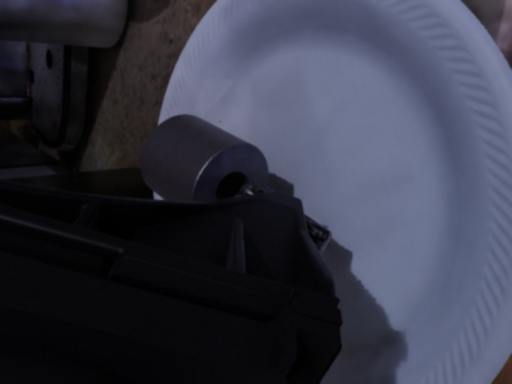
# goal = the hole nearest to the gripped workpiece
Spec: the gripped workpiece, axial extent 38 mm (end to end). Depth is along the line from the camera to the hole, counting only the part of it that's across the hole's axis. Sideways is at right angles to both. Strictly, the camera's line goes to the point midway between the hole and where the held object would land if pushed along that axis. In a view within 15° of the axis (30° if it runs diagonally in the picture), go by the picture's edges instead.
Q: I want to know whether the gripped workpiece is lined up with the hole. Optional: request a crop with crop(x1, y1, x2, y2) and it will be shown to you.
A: crop(180, 130, 360, 310)
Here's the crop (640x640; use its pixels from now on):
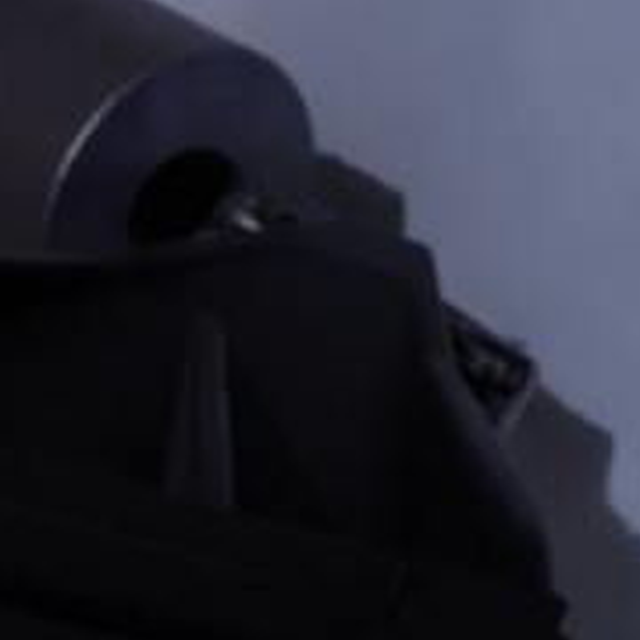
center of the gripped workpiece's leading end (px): (219, 236)
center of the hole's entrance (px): (187, 213)
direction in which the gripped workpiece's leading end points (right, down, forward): [-0.80, -0.51, 0.30]
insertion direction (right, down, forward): [-0.65, -0.40, 0.64]
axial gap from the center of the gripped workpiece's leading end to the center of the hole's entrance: 6 mm
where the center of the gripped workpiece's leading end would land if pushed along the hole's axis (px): (186, 215)
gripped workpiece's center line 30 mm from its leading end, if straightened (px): (409, 357)
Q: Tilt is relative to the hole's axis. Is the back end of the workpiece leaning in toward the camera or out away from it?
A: away
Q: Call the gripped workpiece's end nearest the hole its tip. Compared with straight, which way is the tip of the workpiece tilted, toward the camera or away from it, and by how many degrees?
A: Toward the camera, 23°
